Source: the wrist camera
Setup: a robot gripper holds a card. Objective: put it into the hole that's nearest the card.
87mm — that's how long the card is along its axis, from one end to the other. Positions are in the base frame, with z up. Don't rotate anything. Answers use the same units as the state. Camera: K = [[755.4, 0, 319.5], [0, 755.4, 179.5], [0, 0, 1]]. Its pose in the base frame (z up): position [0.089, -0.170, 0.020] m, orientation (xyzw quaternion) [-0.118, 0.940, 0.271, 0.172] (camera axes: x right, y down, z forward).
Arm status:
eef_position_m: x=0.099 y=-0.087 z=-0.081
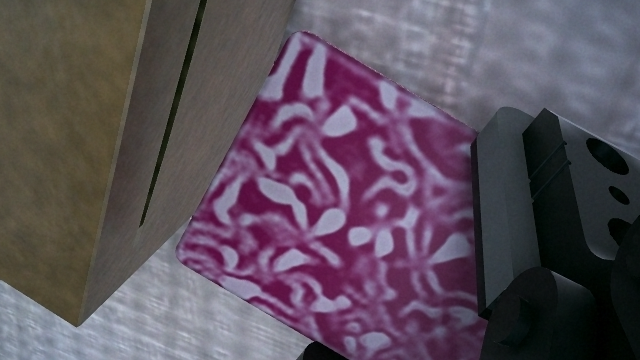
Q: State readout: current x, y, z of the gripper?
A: x=0.099 y=-0.087 z=-0.081

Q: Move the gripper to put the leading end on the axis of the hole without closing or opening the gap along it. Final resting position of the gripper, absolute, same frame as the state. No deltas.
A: x=0.097 y=-0.094 z=-0.078
